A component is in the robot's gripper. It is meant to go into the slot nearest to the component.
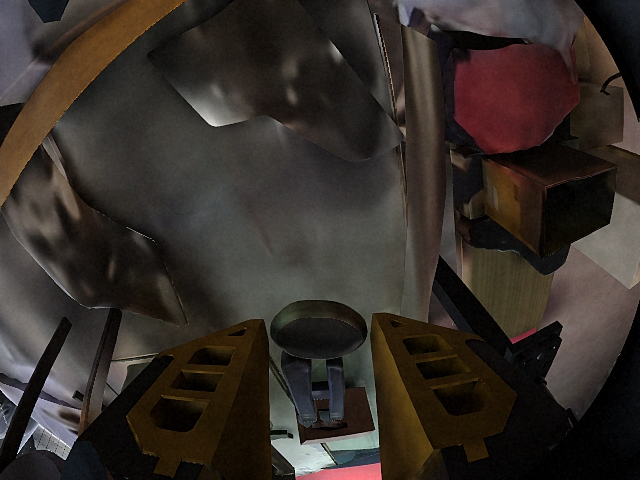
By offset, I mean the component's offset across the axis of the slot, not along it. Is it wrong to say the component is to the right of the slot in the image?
Yes
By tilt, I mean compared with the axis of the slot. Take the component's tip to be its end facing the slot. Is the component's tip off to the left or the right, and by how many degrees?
The right, 15°
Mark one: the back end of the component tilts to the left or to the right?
left
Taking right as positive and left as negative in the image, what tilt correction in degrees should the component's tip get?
-15°
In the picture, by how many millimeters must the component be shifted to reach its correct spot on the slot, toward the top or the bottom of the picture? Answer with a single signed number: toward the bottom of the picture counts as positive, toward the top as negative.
-5.9 mm
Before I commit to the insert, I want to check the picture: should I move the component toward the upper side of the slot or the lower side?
Move it toward the upper side in the picture.
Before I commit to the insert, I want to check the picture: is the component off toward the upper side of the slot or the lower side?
It's off toward the lower side in the picture.
